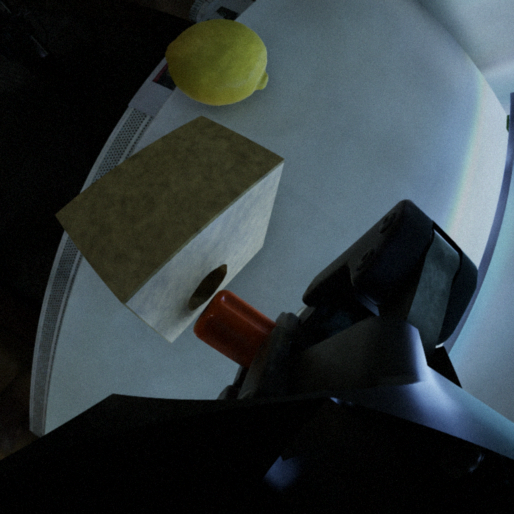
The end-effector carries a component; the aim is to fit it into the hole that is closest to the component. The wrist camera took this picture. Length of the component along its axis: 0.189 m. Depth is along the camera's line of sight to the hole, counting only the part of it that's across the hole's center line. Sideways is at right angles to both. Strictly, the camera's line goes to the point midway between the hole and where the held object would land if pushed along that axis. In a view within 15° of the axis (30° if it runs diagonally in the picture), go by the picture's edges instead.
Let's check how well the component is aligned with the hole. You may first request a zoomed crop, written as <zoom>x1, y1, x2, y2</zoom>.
<zoom>160, 240, 310, 390</zoom>
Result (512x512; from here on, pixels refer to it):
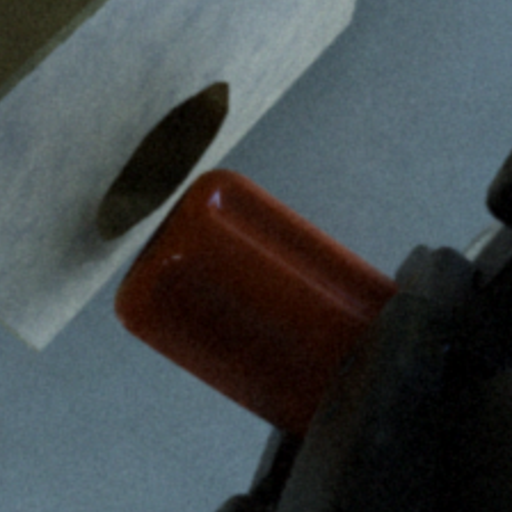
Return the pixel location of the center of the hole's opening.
(165, 163)
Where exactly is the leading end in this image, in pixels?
(156, 234)
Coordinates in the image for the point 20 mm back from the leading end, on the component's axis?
(266, 310)
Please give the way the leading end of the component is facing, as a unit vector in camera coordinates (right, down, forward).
[-0.80, -0.59, -0.10]
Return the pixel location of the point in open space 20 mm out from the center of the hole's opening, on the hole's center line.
(267, 247)
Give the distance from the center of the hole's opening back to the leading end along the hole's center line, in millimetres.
6.1
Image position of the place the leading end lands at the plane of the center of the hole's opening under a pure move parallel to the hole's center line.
(126, 208)
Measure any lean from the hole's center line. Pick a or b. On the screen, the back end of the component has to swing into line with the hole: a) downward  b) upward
a
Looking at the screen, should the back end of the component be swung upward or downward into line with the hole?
downward
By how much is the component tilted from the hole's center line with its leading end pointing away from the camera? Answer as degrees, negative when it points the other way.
-17
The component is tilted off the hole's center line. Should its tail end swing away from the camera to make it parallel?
no
